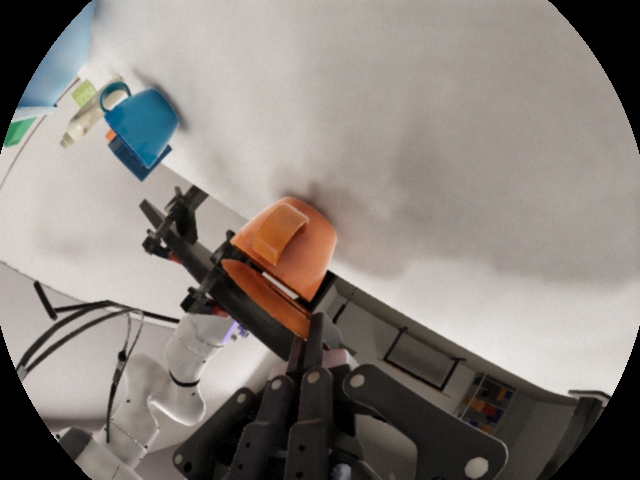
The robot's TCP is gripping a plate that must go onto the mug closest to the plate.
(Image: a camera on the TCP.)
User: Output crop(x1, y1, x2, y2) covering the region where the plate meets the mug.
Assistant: crop(180, 180, 390, 390)
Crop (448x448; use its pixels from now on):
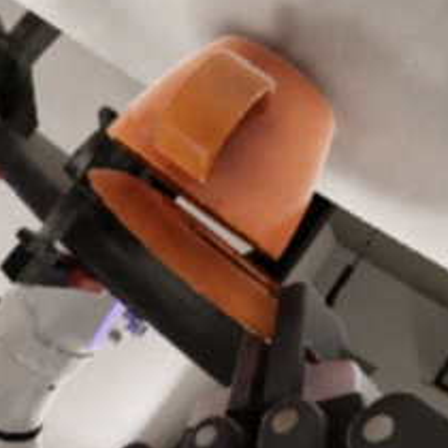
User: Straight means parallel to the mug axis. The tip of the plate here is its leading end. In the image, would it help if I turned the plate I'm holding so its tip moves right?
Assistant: No
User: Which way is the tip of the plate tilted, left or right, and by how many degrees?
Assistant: Right, 3 degrees
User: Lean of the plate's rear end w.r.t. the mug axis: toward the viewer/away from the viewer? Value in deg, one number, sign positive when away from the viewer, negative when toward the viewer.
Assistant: 3
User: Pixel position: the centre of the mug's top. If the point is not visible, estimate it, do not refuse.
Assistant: x=189, y=198
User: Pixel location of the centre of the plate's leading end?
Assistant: x=229, y=248
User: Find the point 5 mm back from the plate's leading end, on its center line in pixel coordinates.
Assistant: x=219, y=260
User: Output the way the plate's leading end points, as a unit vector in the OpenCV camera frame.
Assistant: [0.61, -0.75, 0.23]
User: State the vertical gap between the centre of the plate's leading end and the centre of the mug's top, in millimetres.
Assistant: 4.2 mm
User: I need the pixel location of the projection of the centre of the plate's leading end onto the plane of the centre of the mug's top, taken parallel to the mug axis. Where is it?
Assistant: x=237, y=237
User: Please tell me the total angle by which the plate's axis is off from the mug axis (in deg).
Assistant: 4 degrees
